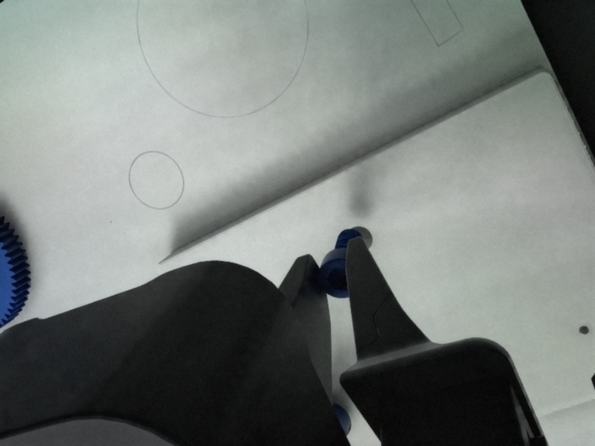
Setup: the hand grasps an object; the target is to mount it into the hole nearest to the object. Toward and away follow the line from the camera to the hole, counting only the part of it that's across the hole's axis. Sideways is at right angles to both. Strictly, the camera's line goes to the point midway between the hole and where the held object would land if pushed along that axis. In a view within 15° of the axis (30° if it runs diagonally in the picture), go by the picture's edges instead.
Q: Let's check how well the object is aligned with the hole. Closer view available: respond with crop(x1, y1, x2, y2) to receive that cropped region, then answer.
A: crop(310, 180, 410, 280)
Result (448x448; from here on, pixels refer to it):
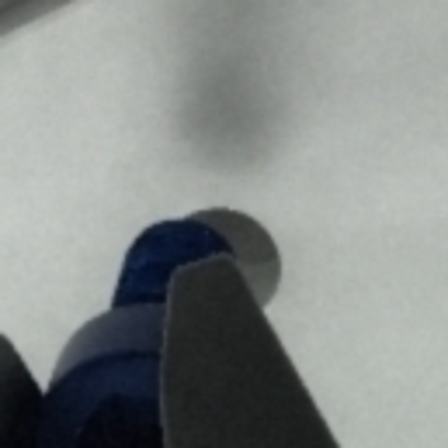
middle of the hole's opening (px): (220, 265)
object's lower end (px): (181, 268)
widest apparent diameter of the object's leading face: 114 px
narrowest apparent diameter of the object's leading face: 102 px
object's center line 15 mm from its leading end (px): (157, 353)
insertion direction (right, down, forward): [0.24, -0.29, 0.93]
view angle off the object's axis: 24°
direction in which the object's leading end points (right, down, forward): [0.18, -0.36, 0.91]
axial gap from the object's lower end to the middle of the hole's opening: 0.83 cm
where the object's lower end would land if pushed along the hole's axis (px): (200, 233)

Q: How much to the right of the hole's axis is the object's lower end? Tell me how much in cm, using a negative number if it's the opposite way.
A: -0.24

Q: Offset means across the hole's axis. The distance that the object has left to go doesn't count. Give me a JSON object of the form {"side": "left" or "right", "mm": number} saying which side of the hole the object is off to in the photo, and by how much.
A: {"side": "left", "mm": 2.4}

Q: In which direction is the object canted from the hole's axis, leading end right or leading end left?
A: left

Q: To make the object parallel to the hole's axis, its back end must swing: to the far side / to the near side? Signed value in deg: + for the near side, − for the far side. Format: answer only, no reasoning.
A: 3

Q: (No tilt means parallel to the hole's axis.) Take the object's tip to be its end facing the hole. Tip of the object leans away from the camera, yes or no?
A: No

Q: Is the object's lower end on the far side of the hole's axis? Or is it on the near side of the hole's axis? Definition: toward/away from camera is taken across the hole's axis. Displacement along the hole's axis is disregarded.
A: near side

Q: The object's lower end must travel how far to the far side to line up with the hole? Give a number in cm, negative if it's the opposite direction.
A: 0.16
